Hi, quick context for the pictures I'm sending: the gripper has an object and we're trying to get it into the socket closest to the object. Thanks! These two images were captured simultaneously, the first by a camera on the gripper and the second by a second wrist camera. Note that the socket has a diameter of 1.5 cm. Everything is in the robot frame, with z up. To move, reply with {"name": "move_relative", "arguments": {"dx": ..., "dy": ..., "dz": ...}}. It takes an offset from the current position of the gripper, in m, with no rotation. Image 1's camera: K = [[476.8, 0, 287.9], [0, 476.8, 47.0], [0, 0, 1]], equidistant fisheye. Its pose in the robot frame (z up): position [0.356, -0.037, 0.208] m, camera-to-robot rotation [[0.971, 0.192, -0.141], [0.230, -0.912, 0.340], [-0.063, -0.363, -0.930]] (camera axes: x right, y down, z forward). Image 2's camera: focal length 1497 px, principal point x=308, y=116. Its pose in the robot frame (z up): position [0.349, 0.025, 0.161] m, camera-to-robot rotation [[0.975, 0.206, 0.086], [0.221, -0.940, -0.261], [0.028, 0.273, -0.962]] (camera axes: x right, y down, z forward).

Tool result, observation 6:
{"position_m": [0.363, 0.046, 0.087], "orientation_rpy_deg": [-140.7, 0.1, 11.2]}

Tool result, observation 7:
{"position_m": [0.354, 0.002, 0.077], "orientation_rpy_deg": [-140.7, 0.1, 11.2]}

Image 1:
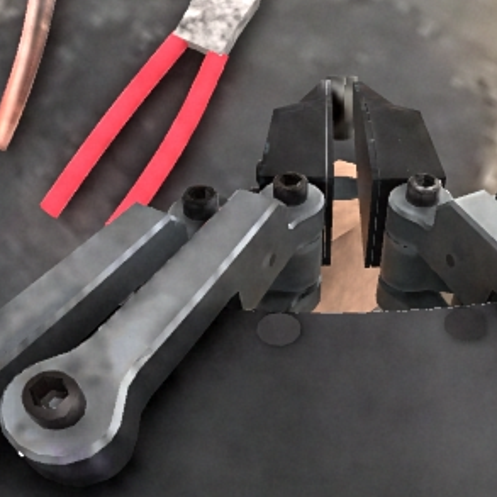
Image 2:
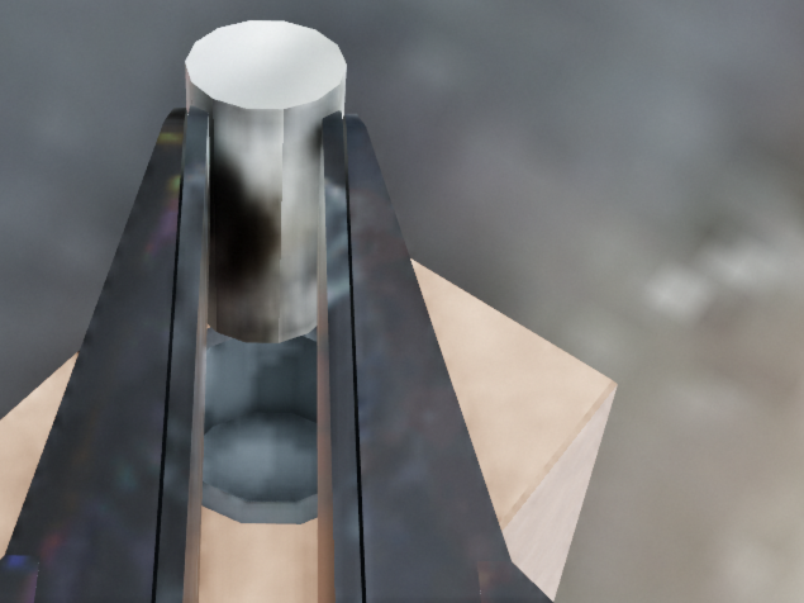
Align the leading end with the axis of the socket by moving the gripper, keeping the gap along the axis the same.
{"name": "move_relative", "arguments": {"dx": 0.001, "dy": 0.001, "dz": -0.002}}
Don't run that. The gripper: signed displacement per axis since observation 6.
[-0.009, -0.044, -0.010]
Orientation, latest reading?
[-140.7, 0.1, 11.2]
